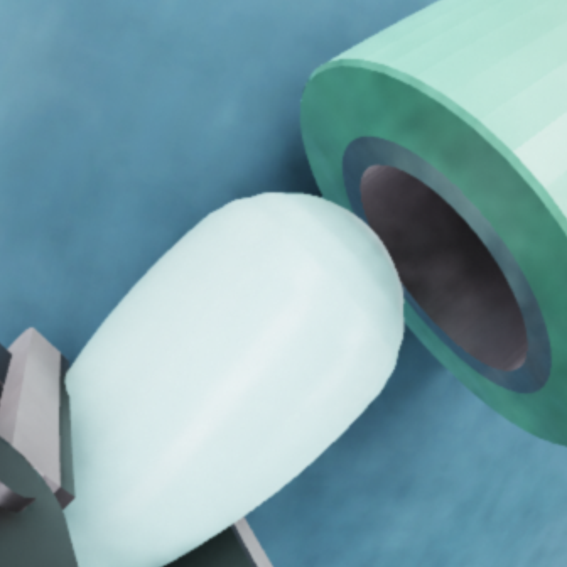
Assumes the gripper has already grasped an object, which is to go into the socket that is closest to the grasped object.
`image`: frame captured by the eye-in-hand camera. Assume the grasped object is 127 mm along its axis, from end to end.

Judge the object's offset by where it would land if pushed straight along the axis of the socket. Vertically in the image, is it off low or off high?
High
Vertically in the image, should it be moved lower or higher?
Lower
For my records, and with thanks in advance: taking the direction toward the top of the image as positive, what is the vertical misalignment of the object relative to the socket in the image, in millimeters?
+10.0 mm
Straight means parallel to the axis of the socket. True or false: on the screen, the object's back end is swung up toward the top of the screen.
False
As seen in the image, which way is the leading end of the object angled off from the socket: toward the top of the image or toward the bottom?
top
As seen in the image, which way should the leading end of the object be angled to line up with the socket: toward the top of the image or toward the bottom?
bottom
